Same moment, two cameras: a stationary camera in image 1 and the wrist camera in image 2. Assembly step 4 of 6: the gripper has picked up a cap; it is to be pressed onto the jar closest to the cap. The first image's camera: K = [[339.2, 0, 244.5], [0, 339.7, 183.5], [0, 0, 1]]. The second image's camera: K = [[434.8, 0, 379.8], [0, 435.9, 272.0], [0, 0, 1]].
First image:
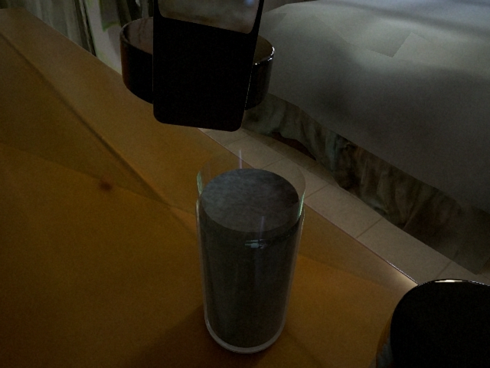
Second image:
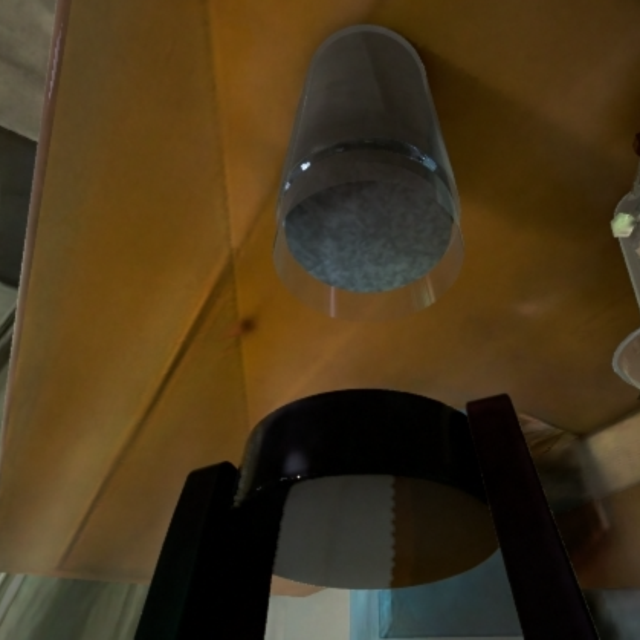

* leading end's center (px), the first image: (197, 80)
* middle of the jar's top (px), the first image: (250, 196)
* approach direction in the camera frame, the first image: [-0.02, 0.78, 0.62]
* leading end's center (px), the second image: (367, 464)
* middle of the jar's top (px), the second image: (368, 236)
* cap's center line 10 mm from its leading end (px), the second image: (366, 522)
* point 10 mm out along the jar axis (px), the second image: (369, 267)
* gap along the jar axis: 41.9 mm
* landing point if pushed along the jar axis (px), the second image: (366, 294)
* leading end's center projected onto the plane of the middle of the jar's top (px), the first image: (204, 185)
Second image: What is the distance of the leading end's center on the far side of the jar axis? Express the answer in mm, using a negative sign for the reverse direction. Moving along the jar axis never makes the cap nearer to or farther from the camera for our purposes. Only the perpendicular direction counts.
18.9
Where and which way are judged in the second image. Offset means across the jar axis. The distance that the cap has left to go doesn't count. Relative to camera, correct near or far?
Near
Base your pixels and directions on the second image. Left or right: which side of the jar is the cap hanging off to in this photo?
left
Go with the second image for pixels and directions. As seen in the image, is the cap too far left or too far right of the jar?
Too far left
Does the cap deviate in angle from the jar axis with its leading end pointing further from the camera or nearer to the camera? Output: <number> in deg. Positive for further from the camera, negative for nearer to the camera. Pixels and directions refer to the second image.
7
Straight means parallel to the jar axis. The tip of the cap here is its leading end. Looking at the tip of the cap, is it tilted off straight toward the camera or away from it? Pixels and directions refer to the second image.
Away
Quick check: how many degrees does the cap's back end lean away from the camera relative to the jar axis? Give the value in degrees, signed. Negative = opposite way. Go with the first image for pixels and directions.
-1
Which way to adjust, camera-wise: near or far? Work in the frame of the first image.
Near.
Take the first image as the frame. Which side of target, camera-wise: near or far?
Far.
